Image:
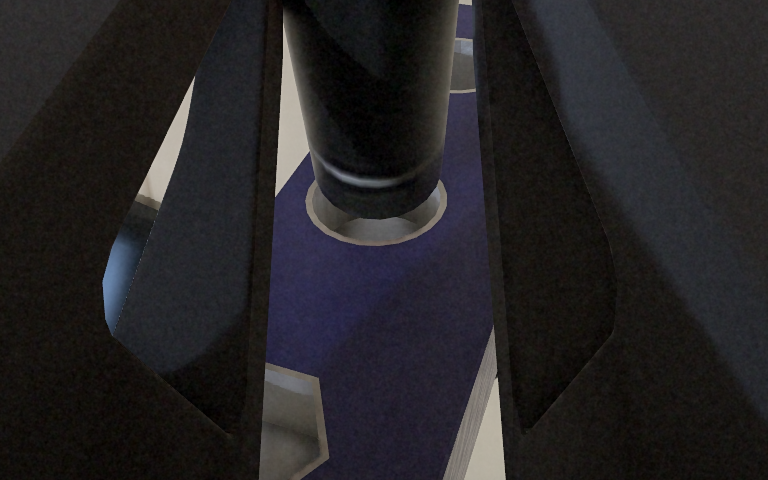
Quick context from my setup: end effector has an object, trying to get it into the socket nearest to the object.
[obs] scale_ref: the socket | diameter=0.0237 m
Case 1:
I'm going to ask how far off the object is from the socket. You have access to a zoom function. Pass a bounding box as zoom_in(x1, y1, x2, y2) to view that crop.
zoom_in(210, 0, 670, 460)
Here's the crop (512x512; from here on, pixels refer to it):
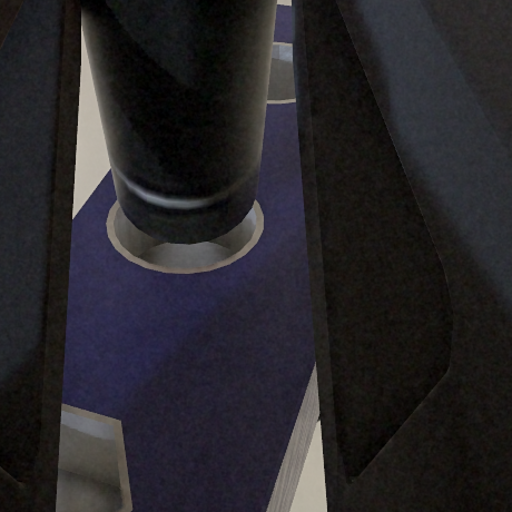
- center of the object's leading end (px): (186, 186)
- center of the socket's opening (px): (184, 219)
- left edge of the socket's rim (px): (113, 222)
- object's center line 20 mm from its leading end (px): (182, 109)
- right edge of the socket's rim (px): (256, 217)
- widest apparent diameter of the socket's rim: 143 px
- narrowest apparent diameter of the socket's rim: 91 px
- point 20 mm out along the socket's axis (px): (181, 116)
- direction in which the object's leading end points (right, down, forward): [0.02, 0.43, 0.90]
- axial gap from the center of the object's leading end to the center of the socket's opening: 8.1 mm
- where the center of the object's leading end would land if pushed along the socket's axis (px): (187, 225)
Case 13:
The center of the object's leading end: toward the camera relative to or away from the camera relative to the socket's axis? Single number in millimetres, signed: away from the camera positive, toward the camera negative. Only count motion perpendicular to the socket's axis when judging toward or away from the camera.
-1.6
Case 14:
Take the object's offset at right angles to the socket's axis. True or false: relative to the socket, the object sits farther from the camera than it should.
False
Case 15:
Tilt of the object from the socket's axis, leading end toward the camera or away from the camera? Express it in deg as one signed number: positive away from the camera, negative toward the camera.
22
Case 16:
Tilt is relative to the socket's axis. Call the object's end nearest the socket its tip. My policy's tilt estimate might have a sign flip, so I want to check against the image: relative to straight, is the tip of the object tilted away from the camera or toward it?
The tip is tilted away from the camera.
